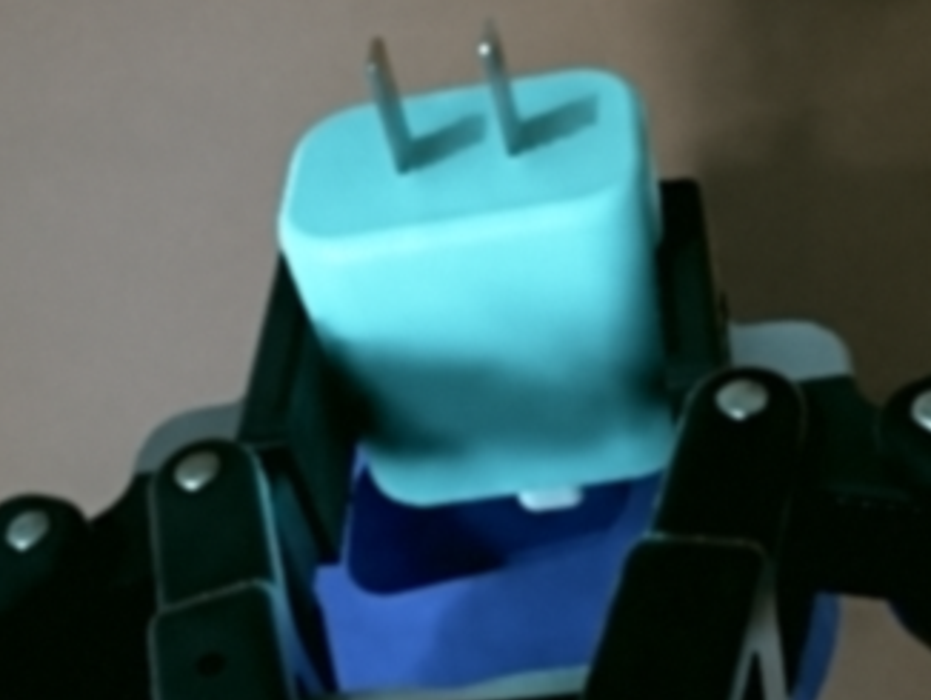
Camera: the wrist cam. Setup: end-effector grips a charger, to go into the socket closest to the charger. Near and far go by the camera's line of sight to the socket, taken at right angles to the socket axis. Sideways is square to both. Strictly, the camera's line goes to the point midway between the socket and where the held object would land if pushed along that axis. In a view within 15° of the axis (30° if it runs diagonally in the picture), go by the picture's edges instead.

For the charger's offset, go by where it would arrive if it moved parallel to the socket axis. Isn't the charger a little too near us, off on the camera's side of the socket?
Yes

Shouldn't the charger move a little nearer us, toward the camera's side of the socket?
No

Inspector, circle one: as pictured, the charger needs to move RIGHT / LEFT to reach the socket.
Left

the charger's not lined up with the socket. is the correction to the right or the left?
to the left

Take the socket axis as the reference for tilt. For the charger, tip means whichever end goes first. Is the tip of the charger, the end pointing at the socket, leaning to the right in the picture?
No
